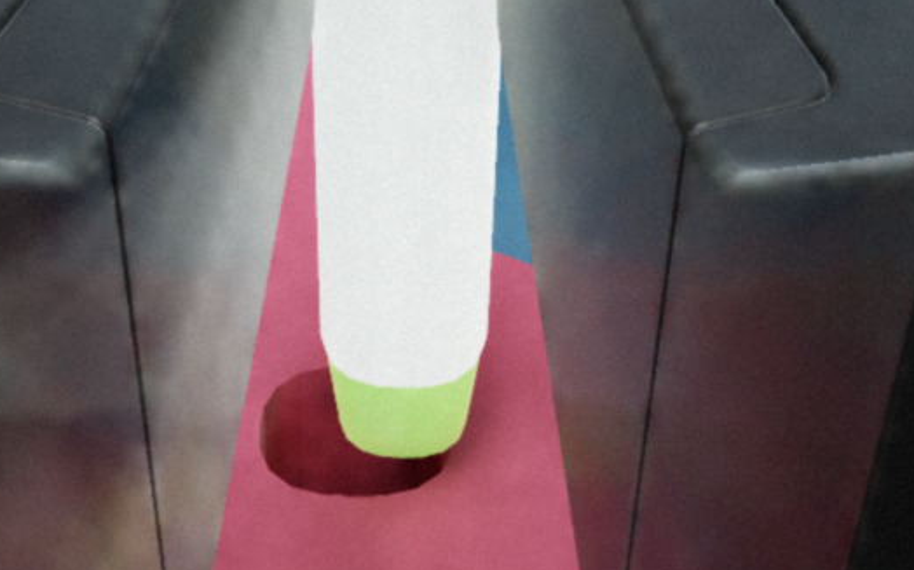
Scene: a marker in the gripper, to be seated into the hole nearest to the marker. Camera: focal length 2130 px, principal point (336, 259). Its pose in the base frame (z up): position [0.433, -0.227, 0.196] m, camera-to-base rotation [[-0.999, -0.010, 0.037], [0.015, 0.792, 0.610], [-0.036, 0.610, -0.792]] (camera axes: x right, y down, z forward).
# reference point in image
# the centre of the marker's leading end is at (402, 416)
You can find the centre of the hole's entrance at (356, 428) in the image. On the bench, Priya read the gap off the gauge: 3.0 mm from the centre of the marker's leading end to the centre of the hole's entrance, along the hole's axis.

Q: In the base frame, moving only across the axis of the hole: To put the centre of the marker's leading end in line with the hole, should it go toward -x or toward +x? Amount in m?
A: +x, 0.003 m
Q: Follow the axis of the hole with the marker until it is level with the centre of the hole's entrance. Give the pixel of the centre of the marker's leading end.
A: (402, 446)
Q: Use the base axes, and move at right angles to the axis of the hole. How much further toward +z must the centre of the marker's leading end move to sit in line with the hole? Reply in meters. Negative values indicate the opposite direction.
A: -0.002
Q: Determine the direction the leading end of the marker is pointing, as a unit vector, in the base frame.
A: [0.00, 0.99, -0.15]
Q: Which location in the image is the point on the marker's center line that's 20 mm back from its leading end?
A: (404, 223)
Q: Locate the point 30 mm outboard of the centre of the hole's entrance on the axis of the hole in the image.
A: (352, 90)
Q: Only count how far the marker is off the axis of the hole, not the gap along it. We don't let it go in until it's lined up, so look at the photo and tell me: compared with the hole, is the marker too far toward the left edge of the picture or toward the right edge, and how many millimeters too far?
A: Toward the right edge, 3 mm
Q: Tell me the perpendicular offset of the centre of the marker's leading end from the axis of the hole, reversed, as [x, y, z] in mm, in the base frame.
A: [3.4, 0.0, -1.9]
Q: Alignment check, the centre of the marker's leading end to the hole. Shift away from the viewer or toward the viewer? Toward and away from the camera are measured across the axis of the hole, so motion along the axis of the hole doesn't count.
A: Away
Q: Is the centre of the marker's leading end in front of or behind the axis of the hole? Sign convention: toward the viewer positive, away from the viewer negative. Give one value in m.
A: 0.002
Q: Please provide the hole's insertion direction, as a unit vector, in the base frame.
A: [0.00, 1.00, 0.00]
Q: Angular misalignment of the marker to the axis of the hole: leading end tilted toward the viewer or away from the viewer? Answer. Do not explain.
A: Away
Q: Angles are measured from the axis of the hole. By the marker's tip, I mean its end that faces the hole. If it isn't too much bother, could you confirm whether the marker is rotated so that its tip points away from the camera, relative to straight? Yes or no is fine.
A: Yes
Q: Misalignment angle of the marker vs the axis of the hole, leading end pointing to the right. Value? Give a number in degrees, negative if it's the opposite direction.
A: 0.0
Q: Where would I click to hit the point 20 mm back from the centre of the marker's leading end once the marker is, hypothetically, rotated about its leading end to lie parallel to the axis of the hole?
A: (404, 193)
